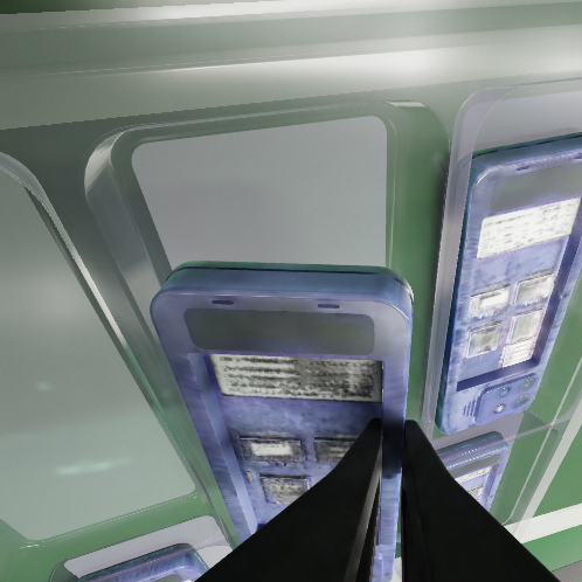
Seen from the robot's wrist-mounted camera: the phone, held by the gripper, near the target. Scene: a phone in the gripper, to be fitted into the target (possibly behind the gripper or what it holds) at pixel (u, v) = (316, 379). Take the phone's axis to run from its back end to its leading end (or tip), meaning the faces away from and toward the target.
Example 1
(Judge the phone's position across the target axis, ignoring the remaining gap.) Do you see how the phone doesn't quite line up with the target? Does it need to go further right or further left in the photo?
It needs to go further right.

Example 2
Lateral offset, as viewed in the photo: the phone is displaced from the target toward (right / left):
Left

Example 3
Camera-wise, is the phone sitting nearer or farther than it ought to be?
farther

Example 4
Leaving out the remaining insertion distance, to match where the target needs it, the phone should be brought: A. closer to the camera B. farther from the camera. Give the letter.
A

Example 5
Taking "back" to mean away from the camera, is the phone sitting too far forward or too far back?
too far back

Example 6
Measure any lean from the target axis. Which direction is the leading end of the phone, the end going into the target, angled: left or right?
right

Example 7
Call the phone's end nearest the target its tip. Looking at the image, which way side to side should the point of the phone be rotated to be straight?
Left

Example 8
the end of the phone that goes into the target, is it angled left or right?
right

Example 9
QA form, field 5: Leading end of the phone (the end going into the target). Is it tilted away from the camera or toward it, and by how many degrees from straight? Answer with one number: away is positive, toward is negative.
8°

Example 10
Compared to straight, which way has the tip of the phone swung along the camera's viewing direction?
Away from the camera

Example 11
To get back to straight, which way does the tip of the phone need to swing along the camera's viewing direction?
Toward the camera
